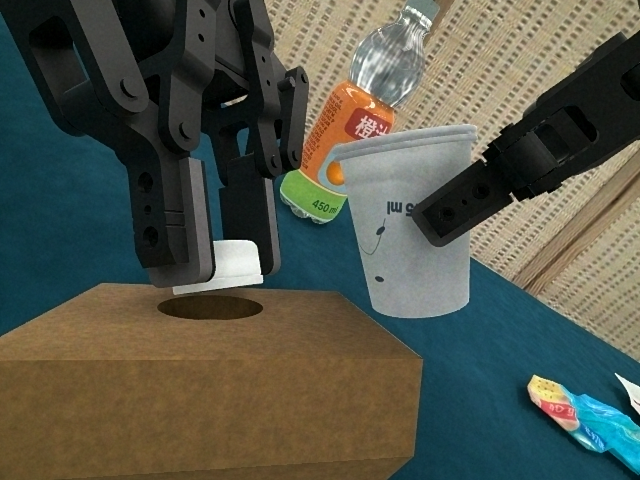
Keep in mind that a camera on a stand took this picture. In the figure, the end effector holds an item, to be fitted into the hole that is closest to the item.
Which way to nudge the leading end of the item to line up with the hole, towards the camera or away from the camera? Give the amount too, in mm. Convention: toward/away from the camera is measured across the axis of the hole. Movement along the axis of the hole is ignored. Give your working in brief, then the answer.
Leading end at (220, 290), hole at (212, 306)
Gap along the axis ≈ 5.4 mm
Pushed straight in, it lands at (219, 305)
Its miss has a component of 0.9 px away from the camera
Scale that way ≈ 0.68 px/mm
Offset = 0.9 / 0.68 = 1.3 mm
=> 1.3 mm towards
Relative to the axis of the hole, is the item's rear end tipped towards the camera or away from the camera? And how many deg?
11° away
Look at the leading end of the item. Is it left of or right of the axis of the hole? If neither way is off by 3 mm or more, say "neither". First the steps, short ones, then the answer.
Leading end at (220, 290), hole at (212, 306)
Gap along the axis ≈ 5.4 mm
Pushed straight in, it lands at (219, 305)
Its miss has a component of 7.0 px right
Scale that way ≈ 2.93 px/mm
Offset = 7.0 / 2.93 = 2.4 mm
=> neither
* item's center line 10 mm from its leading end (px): (216, 262)
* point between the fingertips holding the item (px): (221, 260)
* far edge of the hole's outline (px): (213, 295)
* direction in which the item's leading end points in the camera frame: [0.14, 0.99, -0.09]
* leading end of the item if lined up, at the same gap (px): (213, 291)
